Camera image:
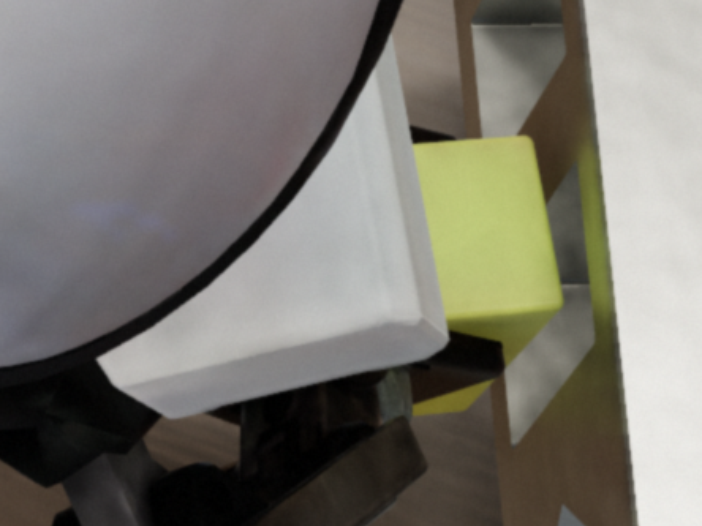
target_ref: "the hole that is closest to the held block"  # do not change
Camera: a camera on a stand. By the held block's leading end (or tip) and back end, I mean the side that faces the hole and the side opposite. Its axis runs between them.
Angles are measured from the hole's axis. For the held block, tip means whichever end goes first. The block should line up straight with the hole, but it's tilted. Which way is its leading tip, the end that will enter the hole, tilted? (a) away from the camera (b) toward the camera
a
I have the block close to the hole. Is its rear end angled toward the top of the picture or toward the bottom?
Bottom
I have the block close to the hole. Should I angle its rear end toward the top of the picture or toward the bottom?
Top
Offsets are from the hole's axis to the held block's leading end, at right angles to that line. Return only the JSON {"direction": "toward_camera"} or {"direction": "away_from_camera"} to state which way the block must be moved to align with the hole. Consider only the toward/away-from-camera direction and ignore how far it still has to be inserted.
{"direction": "toward_camera"}
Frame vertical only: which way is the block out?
Toward the top
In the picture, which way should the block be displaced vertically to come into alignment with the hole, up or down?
Down
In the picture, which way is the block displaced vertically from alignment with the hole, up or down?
Up
